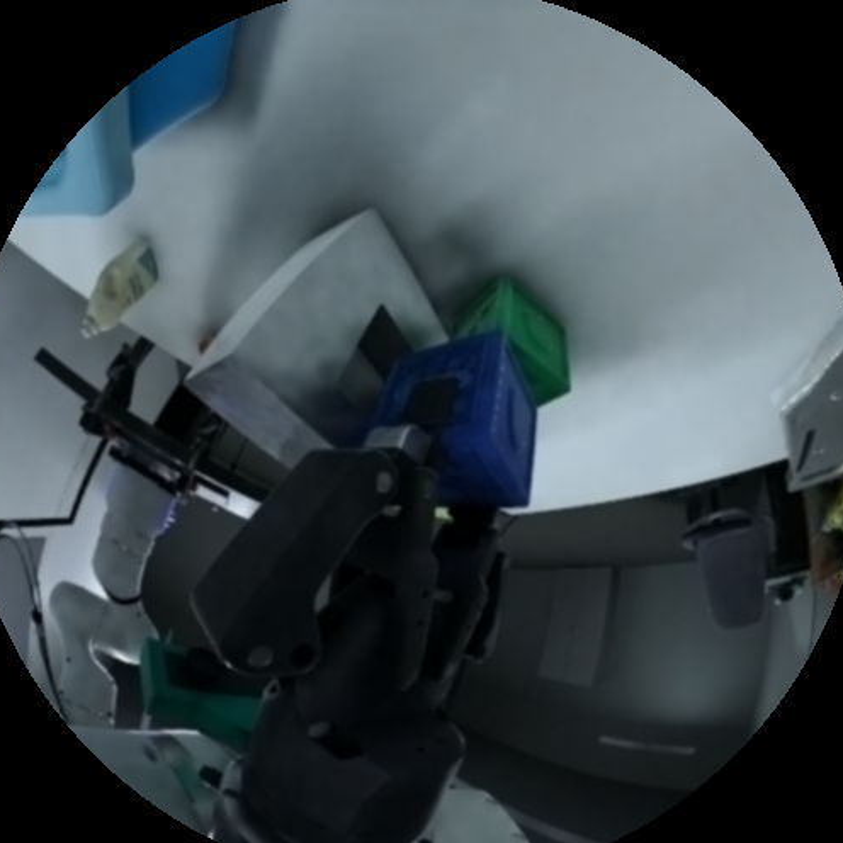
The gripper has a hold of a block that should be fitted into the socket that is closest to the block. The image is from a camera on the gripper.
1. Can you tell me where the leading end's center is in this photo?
(410, 434)

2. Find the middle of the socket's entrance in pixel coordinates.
(391, 379)

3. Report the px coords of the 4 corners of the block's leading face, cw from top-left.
(395, 356), (448, 422), (425, 508), (354, 453)

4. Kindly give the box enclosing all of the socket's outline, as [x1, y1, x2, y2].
[335, 302, 429, 457]

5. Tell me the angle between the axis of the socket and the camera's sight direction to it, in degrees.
56

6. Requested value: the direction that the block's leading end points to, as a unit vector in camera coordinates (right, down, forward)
[-0.81, 0.09, 0.58]

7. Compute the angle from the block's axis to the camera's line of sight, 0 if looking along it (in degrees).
54

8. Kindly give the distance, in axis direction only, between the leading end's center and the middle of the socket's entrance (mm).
7

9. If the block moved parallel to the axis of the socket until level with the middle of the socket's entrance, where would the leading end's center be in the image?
(398, 435)

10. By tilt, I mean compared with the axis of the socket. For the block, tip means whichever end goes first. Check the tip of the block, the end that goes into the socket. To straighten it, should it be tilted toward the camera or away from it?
Toward the camera

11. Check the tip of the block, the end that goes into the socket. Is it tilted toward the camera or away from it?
Away from it

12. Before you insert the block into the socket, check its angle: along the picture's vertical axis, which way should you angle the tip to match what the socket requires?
Up

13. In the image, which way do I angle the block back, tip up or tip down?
Tip up
